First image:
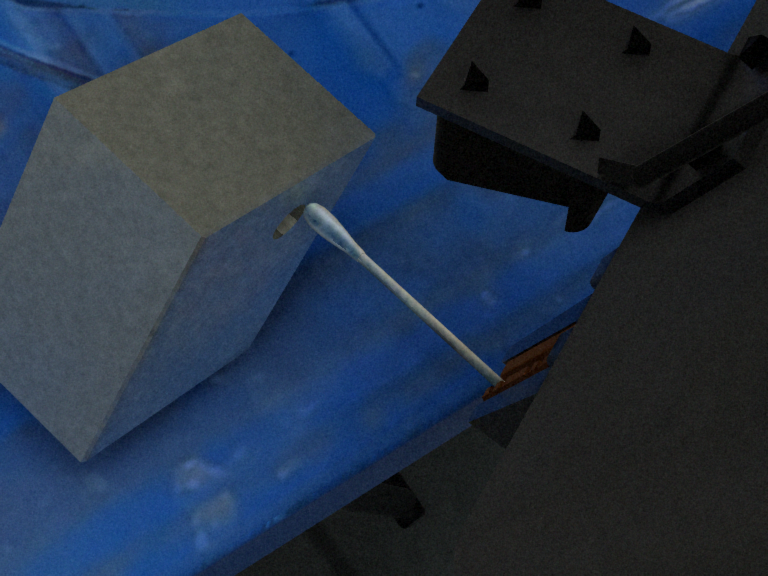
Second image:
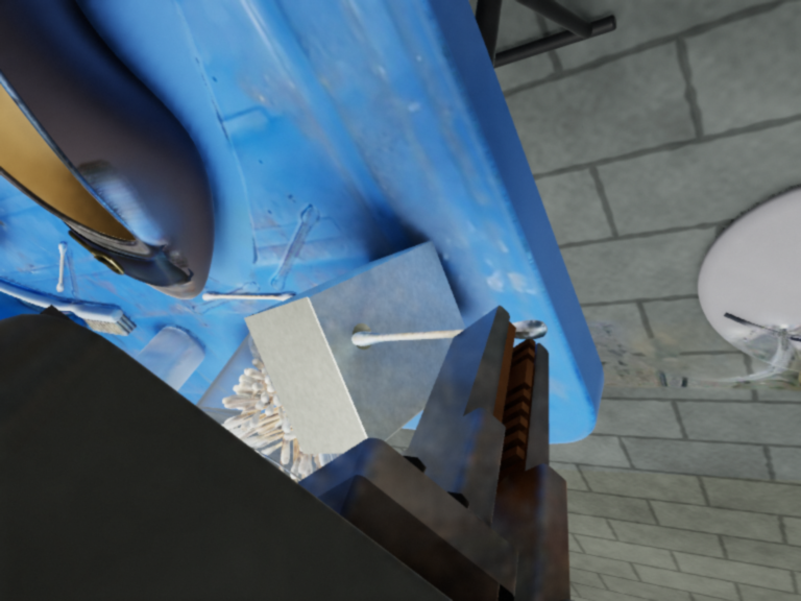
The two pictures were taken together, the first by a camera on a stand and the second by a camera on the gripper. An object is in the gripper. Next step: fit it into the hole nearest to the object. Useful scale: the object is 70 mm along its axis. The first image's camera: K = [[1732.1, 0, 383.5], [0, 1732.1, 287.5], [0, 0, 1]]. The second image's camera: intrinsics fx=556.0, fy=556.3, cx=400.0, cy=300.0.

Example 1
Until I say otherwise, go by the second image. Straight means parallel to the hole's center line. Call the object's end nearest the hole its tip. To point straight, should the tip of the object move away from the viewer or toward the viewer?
toward
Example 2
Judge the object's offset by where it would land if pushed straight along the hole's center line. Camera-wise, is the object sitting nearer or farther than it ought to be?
nearer
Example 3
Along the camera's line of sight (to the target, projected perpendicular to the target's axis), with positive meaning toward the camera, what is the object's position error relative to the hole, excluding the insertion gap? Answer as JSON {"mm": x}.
{"mm": 5.1}
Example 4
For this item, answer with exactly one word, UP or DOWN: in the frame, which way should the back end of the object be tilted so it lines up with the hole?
UP
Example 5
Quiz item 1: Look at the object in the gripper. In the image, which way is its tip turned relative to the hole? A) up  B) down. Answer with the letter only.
A
